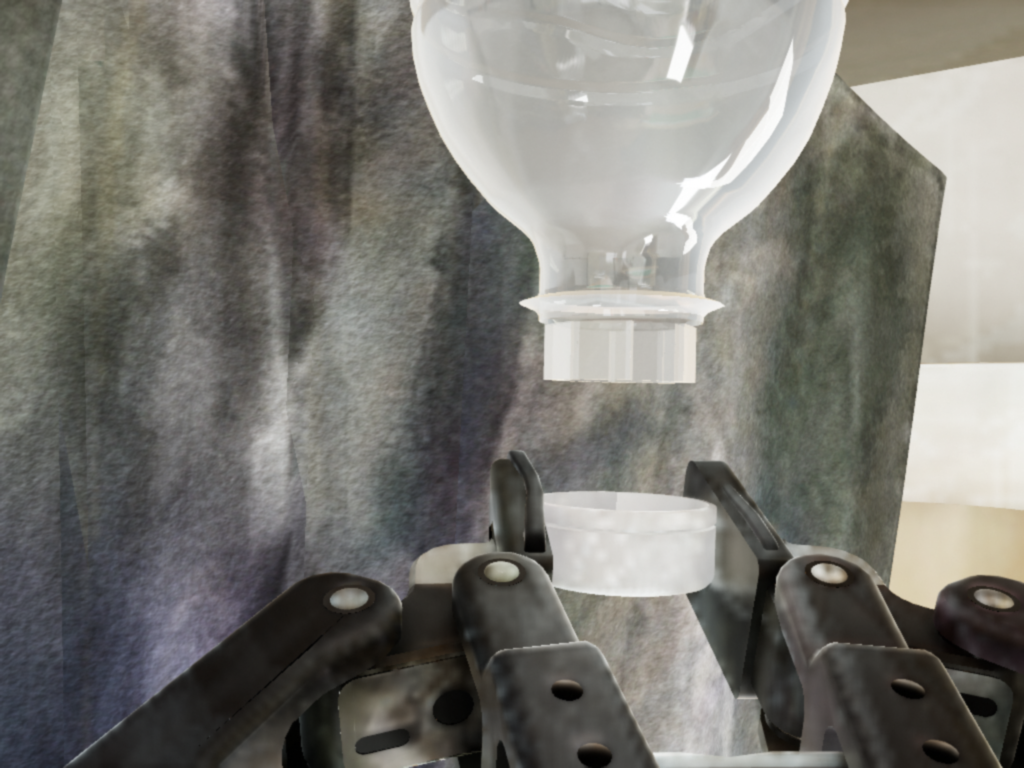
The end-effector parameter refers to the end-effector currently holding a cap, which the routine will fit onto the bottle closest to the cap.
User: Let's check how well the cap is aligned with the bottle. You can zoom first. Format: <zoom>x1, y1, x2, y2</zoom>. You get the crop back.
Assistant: <zoom>430, 270, 730, 570</zoom>
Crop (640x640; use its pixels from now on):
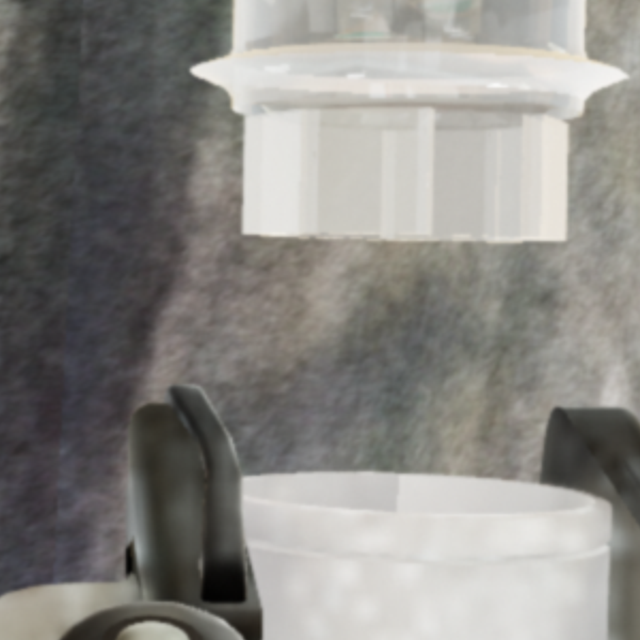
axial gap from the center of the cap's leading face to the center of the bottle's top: 18.4 mm
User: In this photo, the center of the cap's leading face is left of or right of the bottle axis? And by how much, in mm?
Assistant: right, 0.7 mm
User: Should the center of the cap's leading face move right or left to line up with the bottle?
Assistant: left
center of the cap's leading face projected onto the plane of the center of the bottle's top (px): (414, 238)
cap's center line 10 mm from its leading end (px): (405, 630)
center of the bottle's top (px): (405, 237)
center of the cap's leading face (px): (409, 492)
